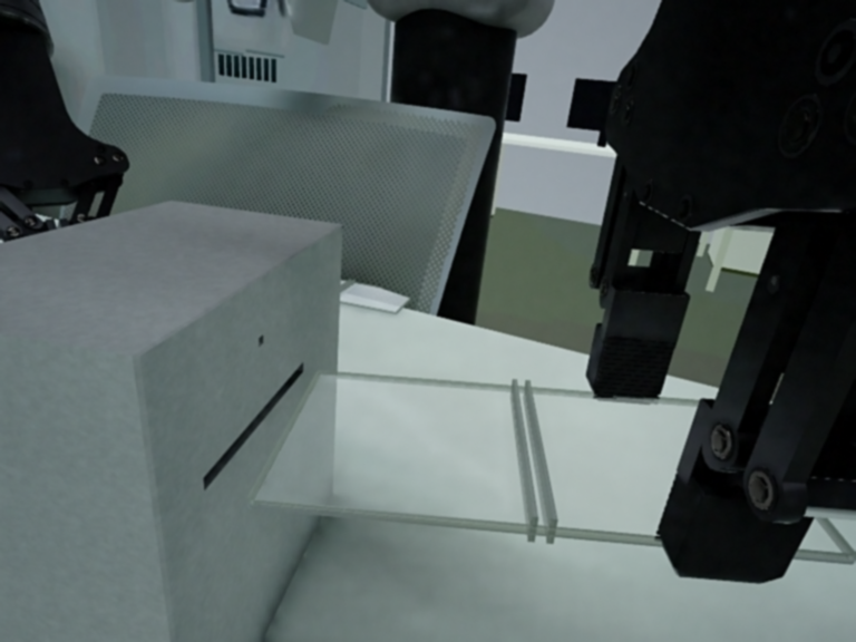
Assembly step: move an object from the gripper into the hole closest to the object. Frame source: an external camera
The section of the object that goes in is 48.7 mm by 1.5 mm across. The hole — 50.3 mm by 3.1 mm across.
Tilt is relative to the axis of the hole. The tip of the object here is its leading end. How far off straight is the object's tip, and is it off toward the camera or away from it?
2°, toward the camera

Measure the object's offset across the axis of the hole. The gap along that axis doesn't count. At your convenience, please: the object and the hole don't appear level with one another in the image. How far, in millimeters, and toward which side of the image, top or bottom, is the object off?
Toward the bottom, 2 mm

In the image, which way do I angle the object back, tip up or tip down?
Tip up

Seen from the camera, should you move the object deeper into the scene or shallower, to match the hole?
Deeper

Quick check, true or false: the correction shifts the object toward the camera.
False
